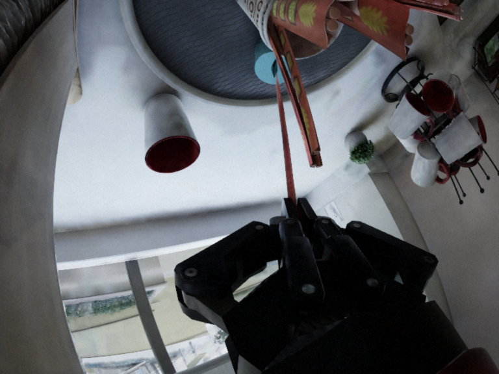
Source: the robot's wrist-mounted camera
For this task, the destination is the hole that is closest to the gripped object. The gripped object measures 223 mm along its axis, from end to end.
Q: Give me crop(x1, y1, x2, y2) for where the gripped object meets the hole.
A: crop(230, 30, 330, 130)
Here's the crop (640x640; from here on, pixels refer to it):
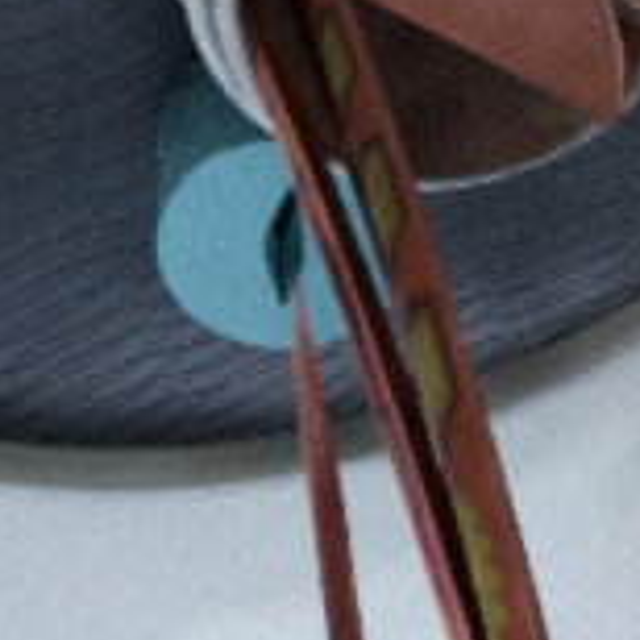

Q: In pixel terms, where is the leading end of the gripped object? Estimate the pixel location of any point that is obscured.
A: [294, 324]

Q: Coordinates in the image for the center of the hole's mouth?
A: [284, 248]

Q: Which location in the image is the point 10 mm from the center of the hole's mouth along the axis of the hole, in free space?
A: [286, 271]

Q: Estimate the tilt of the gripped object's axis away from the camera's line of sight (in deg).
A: 30°

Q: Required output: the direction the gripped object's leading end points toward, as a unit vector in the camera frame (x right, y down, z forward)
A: [0.01, -0.84, 0.55]

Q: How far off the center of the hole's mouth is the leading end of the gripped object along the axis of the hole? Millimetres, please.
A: 7 mm

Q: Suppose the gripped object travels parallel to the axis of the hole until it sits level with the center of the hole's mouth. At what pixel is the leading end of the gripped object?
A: [293, 307]

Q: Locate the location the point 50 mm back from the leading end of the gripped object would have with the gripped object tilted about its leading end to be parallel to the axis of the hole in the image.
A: [304, 464]

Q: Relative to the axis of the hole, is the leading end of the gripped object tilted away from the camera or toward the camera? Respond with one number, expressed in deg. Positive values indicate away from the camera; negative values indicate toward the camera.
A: 3

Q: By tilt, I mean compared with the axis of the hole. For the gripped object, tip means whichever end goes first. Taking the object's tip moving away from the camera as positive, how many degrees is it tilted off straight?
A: 3°

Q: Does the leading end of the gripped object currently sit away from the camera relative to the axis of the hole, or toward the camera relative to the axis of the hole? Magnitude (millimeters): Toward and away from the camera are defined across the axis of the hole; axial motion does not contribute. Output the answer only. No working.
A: away, 16 mm

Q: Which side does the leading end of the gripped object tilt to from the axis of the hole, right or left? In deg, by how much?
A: left, 3°

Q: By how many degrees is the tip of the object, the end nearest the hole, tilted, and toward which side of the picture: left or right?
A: 3° to the left
